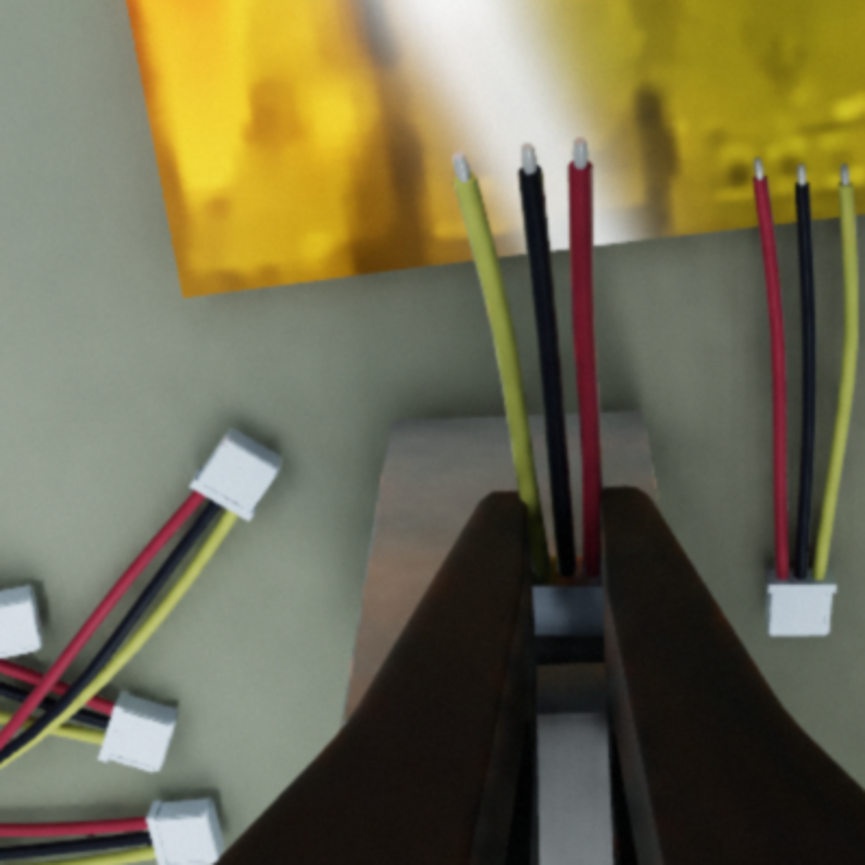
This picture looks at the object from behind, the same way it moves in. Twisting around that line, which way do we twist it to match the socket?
Counterclockwise.

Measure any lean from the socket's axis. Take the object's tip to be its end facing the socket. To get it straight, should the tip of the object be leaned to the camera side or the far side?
Lean it 22° to the camera side.

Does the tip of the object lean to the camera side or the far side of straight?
It leans to the far side, by 22°.

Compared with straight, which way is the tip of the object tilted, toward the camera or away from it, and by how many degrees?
Away from the camera, 22°

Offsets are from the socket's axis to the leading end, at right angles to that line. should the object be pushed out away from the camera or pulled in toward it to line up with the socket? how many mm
pushed out away from the camera, 1.9 mm
